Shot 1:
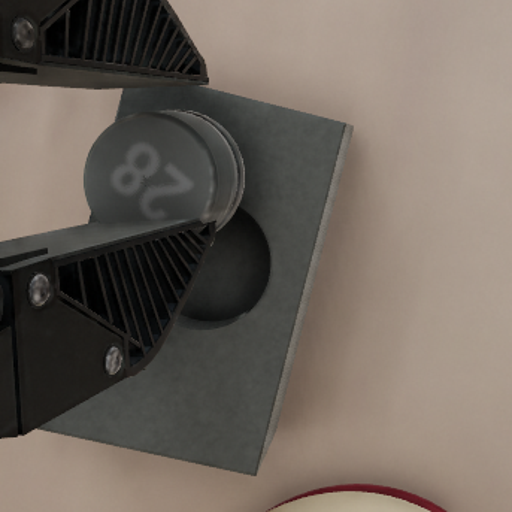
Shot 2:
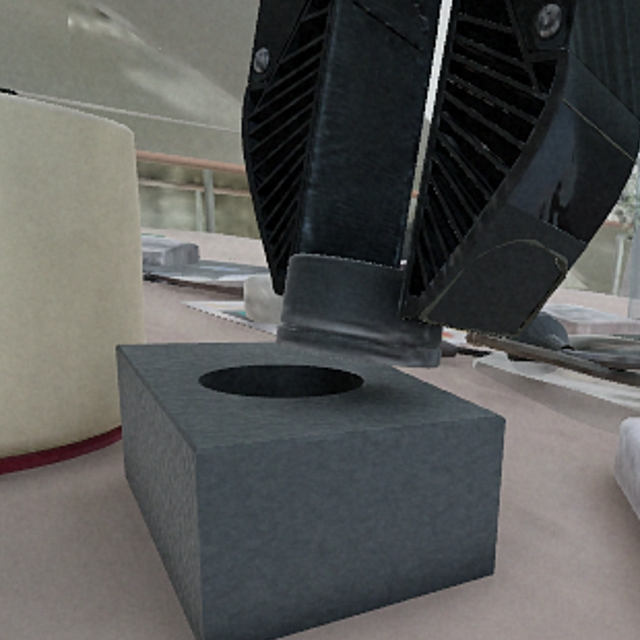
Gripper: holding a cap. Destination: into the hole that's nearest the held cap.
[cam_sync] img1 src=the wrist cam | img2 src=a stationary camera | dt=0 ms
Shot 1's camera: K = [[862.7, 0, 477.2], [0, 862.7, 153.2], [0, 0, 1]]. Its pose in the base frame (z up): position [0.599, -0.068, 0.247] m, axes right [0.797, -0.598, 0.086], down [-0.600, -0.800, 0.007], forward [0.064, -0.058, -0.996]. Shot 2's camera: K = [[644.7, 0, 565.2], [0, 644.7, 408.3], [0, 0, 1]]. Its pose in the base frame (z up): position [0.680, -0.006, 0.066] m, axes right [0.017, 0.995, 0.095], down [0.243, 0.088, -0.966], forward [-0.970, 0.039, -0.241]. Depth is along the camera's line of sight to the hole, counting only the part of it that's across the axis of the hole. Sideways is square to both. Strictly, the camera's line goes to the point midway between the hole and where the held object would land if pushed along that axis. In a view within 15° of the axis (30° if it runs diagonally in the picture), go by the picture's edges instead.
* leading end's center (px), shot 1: (180, 176)
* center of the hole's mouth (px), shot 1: (202, 263)
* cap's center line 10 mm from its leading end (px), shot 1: (162, 178)
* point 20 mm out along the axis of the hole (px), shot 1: (181, 275)
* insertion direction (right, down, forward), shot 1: [-0.09, -0.01, 1.00]
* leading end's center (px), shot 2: (360, 356)
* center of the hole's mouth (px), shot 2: (285, 379)
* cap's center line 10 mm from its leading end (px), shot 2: (367, 305)
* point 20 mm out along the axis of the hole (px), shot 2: (284, 284)
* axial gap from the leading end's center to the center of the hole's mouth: 8.5 mm
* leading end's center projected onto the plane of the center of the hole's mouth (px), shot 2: (359, 398)
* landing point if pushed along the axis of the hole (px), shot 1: (190, 175)
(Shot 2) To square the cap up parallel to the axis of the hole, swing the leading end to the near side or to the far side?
far side
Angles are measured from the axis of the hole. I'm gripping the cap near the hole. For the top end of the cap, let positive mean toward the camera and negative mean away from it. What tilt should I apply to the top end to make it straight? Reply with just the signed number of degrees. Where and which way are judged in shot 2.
6
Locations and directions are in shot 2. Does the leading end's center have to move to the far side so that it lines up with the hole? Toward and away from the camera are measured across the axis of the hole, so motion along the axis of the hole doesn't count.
yes
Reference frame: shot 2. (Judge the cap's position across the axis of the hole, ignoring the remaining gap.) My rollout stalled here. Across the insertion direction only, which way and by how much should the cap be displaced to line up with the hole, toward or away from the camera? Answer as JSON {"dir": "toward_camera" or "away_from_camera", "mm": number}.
{"dir": "away_from_camera", "mm": 16.0}
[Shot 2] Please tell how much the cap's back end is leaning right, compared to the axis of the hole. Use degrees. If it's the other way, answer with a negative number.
+6
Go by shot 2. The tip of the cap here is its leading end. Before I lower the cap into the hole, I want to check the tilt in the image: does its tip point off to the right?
No
